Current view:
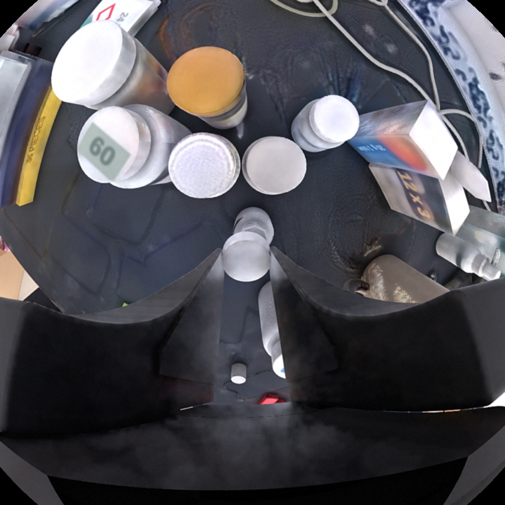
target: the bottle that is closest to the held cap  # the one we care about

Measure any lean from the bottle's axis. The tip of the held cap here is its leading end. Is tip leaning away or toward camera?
toward

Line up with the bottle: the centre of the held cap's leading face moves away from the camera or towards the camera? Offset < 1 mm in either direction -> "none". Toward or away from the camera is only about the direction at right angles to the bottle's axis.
Away

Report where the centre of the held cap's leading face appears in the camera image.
(246, 251)

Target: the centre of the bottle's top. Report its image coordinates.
(253, 239)

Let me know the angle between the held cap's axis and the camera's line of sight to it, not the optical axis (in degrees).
30.6°

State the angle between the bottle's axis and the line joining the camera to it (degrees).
19.6°

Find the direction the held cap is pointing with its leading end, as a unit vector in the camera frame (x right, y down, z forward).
[-0.03, -0.51, 0.86]

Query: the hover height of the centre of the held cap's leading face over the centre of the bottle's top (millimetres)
34 mm

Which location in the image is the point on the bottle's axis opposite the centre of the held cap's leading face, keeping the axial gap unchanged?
(255, 259)

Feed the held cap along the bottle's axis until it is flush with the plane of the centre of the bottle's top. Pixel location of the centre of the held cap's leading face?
(246, 233)

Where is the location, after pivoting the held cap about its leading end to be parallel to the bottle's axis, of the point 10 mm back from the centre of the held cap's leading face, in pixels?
(246, 259)

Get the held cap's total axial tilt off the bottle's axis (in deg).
8.0°
